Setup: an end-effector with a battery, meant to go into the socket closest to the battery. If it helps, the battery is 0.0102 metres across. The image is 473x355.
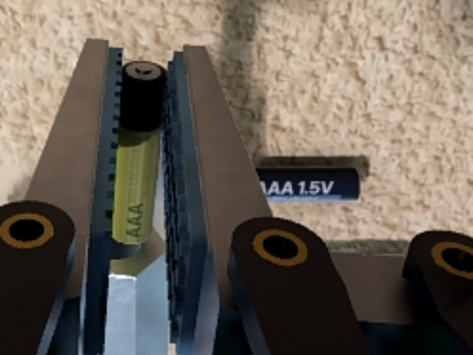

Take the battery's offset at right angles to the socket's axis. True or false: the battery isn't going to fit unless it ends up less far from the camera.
True
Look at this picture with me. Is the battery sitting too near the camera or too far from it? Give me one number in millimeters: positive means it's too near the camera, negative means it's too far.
-1.8 mm
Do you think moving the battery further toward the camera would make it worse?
No
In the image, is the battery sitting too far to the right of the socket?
Yes
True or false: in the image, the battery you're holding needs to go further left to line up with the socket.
True
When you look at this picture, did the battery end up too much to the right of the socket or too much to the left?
right
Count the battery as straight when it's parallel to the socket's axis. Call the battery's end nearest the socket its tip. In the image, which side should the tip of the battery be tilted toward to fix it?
Right
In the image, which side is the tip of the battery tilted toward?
Left
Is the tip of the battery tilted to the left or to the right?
The tip is tilted to the left.
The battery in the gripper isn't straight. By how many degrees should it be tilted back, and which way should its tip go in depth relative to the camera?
6°, tip toward the camera
